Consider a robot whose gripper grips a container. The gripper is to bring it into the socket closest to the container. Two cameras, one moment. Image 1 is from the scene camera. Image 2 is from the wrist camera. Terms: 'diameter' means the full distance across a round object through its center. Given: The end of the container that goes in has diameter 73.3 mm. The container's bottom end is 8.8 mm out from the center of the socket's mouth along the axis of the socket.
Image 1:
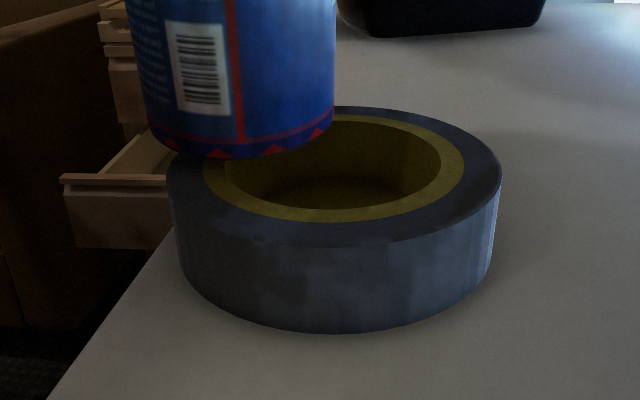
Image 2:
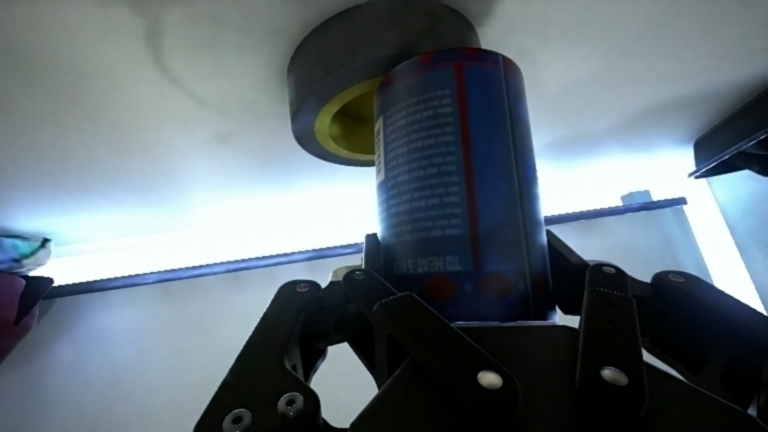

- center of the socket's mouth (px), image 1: (332, 157)
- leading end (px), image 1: (242, 114)
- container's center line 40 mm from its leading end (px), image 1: (234, 14)
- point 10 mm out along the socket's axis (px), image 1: (331, 132)
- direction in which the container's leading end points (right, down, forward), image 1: [0.00, 0.81, 0.58]
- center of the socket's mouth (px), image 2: (393, 125)
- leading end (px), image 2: (446, 97)
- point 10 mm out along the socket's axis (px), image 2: (396, 139)
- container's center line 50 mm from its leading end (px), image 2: (453, 191)
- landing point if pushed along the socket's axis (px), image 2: (442, 82)
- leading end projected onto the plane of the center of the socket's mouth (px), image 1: (244, 135)
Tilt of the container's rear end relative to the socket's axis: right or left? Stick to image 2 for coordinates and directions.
left
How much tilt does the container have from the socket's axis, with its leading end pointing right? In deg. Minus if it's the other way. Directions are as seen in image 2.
8
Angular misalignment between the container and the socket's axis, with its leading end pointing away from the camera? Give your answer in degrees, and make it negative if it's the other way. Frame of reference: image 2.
0
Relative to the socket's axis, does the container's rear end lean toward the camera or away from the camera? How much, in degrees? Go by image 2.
0°
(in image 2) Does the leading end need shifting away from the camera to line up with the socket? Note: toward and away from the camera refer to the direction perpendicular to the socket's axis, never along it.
yes
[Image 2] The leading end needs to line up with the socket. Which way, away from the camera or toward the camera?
away
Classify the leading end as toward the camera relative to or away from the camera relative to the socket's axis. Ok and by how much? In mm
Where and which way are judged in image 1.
away, 27.5 mm
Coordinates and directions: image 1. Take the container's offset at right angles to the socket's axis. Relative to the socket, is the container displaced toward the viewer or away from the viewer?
Away from the viewer
